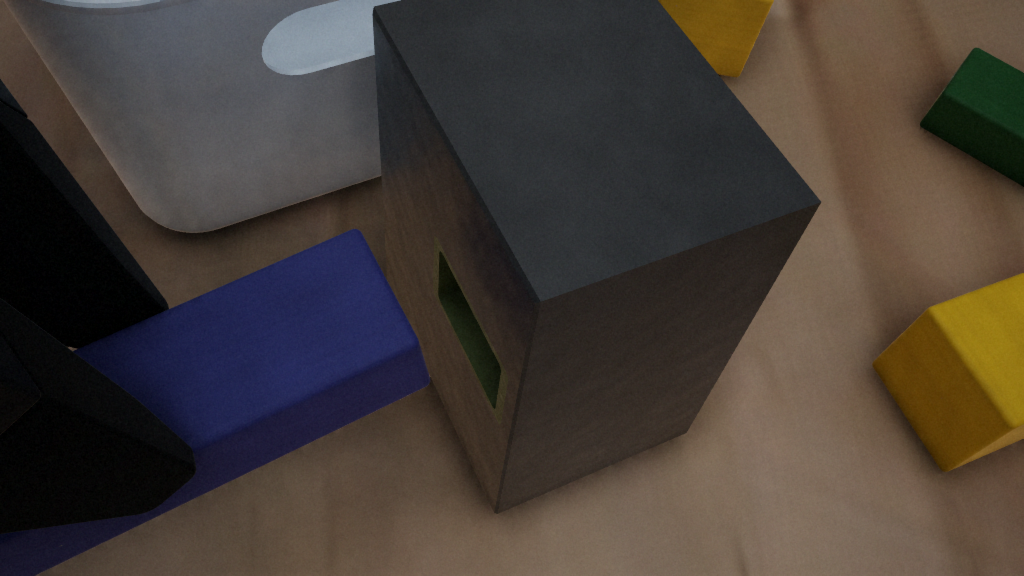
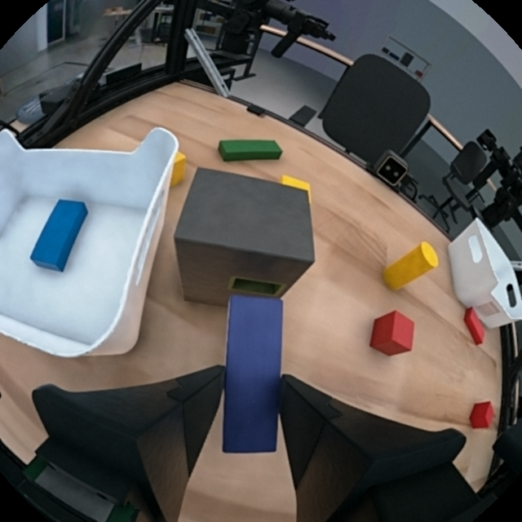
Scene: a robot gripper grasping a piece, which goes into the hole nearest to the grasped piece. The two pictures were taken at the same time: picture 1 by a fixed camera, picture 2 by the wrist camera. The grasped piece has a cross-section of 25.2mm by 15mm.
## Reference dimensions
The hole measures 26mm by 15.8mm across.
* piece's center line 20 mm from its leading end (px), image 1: [280, 357]
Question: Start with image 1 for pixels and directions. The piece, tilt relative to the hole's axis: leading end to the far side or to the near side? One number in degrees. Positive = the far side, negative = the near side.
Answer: -6
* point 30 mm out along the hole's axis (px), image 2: [252, 339]
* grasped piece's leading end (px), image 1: [395, 304]
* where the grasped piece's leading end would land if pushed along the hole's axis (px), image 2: [256, 277]
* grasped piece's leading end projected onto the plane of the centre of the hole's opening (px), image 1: [464, 281]
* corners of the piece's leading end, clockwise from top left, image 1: [357, 223], [420, 341], [434, 386], [375, 273]
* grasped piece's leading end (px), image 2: [255, 299]
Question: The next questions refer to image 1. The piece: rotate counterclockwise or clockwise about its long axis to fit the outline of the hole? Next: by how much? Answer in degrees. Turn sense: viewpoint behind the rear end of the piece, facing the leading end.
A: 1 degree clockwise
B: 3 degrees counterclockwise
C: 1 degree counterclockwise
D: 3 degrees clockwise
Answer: D
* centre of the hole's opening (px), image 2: [256, 286]
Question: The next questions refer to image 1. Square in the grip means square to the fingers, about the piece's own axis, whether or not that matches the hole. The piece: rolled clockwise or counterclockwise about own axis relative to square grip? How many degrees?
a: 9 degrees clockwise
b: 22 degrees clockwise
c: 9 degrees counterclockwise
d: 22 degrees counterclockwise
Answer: a
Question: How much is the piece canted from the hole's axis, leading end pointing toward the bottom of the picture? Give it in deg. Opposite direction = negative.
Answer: -6
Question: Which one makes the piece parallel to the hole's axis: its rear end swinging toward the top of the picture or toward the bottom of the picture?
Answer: up
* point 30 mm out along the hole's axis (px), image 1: [302, 388]
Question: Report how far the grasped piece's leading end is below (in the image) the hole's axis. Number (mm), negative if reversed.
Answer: -8
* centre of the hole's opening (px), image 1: [467, 329]
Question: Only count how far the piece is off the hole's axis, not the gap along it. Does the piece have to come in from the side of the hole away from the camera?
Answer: No
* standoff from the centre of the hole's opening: 12 mm
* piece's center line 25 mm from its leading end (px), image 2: [252, 350]
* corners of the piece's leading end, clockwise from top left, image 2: [230, 294], [283, 298], [275, 304], [228, 300]
